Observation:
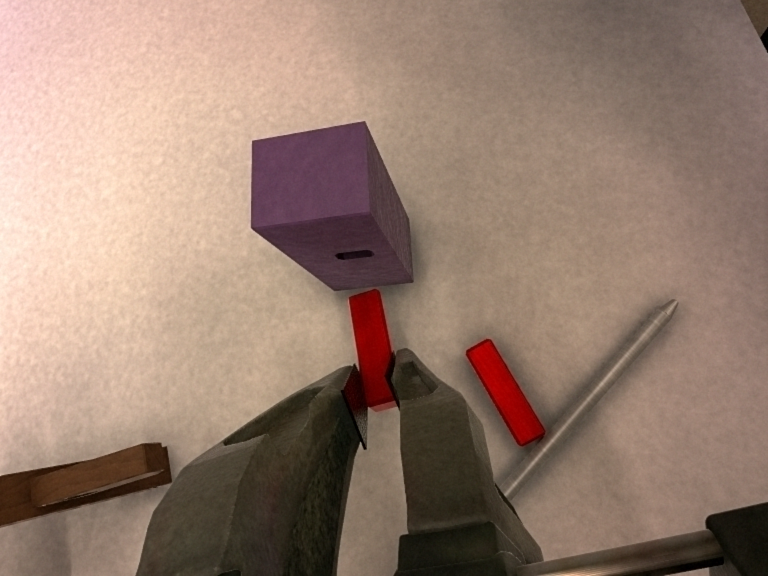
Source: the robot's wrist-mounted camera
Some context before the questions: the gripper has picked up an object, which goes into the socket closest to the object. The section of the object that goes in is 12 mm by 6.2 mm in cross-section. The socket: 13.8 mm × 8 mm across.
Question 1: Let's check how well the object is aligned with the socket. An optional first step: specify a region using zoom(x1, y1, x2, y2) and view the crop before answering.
zoom(260, 220, 460, 420)
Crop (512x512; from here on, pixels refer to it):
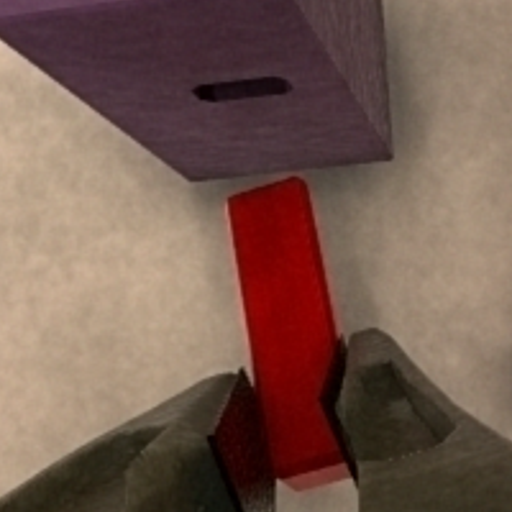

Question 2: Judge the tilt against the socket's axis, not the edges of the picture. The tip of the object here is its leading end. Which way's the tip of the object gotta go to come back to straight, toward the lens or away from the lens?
Toward

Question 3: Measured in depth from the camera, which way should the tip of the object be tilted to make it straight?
Toward the camera
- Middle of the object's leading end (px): (265, 187)
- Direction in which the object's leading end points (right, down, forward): [-0.19, -0.86, 0.46]
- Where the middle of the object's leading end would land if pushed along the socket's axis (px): (261, 104)
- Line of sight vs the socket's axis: 71 degrees

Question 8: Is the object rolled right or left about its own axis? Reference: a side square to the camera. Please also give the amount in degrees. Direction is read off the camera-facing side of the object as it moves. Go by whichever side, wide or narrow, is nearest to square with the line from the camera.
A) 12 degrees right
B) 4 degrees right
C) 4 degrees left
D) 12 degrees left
D
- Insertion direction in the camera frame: [-0.05, -0.97, 0.25]
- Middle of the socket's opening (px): (242, 89)

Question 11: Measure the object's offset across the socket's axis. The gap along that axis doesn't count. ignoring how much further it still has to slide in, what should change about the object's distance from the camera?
make it closer

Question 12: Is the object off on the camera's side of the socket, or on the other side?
the other side

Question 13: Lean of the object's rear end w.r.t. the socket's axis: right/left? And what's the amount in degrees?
Right, 8 degrees

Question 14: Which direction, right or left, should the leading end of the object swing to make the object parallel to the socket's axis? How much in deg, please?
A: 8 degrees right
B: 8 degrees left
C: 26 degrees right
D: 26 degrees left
A
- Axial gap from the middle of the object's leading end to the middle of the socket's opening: 1.24 cm
